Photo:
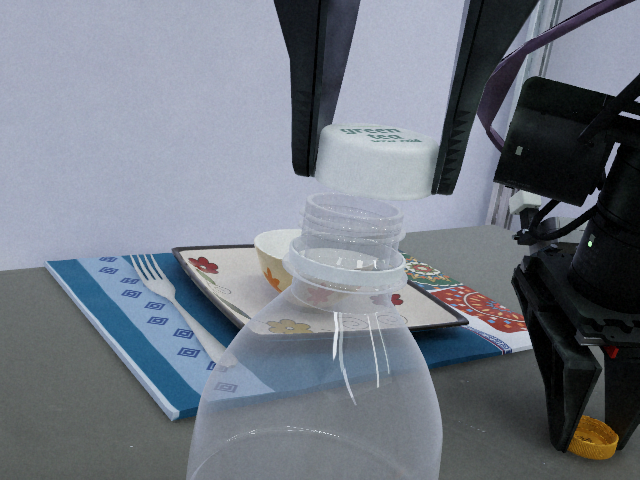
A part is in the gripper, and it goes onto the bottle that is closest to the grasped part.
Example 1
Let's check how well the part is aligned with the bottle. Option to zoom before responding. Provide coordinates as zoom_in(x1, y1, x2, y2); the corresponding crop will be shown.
zoom_in(270, 30, 520, 280)
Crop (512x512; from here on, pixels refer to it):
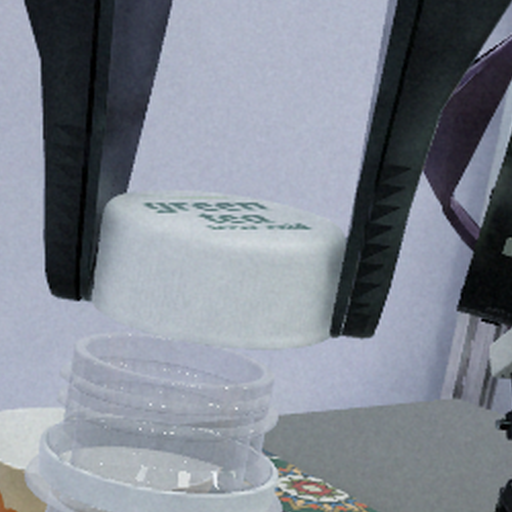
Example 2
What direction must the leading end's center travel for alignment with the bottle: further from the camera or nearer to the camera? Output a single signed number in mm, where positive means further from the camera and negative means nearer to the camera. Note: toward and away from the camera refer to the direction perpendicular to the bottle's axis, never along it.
-4.7
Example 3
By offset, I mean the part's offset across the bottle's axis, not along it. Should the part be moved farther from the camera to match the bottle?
No
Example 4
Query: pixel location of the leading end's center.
[212, 312]
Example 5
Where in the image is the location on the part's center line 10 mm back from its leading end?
[223, 233]
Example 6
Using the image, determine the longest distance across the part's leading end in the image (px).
245
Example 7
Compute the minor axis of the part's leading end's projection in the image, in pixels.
62
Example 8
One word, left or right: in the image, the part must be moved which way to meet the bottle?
left
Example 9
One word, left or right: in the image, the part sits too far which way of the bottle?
right
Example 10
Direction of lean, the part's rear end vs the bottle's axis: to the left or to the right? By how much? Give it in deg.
1° left
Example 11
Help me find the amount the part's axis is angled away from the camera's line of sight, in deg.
75
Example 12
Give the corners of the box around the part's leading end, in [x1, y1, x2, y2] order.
[90, 280, 334, 350]
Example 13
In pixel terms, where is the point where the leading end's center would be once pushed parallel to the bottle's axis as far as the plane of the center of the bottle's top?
[205, 354]
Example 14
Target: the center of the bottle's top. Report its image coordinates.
[174, 357]
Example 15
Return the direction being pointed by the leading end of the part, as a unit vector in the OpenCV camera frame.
[-0.11, 0.93, 0.34]
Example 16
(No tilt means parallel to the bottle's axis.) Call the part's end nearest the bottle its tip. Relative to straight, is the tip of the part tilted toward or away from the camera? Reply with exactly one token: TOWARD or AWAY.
AWAY
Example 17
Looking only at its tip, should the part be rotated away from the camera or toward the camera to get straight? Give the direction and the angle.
Toward the camera, 4°
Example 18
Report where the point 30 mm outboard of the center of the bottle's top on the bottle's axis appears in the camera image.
[214, 110]
